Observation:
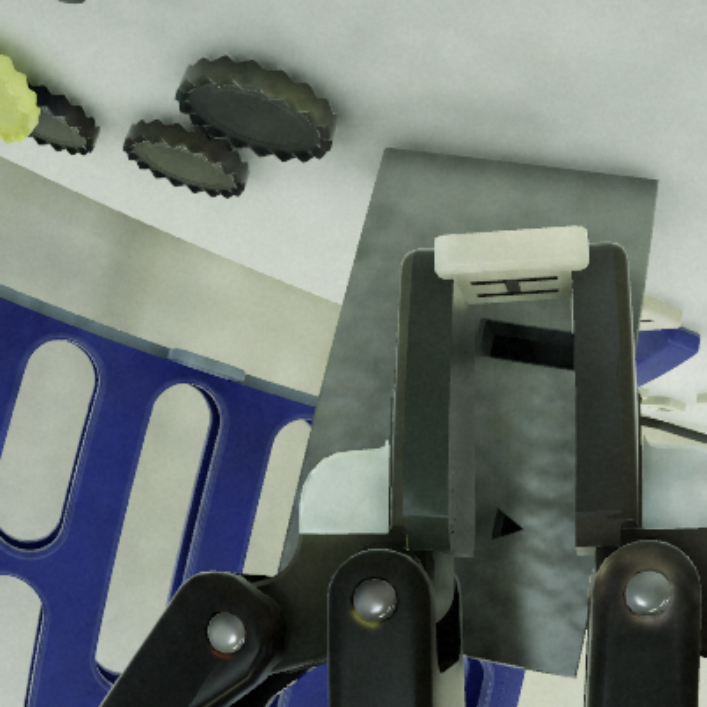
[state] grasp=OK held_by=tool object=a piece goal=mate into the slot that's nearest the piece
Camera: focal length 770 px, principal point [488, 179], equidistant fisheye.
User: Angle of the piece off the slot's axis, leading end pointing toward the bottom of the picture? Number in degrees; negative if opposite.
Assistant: -3
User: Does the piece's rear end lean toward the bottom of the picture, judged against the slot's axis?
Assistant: yes
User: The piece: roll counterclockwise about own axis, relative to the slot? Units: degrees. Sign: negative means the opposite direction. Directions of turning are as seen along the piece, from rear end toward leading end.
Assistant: 13
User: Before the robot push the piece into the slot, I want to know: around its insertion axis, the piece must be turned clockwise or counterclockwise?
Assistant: Clockwise
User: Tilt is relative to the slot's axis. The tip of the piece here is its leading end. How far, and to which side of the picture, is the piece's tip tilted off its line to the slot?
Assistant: 2° to the left
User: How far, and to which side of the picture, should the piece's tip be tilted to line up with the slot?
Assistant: 2° to the right
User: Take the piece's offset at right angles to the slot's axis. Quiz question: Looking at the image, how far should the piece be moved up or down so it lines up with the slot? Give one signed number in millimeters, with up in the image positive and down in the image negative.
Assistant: -3.1 mm
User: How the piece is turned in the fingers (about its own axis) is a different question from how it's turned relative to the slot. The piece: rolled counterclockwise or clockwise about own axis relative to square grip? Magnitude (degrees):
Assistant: counterclockwise, 2°
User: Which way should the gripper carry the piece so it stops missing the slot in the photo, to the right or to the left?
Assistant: It should carry it to the right.
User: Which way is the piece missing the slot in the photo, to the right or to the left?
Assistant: It's missing it to the left.
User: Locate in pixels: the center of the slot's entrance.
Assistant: [538, 346]
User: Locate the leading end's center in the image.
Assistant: [519, 286]
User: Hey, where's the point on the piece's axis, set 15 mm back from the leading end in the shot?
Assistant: [512, 258]
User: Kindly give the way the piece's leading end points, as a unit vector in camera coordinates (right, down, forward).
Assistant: [0.10, 0.37, 0.93]
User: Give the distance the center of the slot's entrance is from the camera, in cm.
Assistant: 13.7 cm
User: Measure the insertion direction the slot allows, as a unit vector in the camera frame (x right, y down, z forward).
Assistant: [0.14, 0.42, 0.90]
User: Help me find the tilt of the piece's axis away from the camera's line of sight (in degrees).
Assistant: 14°
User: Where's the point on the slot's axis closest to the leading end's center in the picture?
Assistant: [524, 306]
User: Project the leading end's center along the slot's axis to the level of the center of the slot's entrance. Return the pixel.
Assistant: [535, 329]
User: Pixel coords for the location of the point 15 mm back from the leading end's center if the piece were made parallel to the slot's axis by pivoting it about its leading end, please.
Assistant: [507, 251]
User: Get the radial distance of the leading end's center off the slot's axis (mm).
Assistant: 3.2 mm
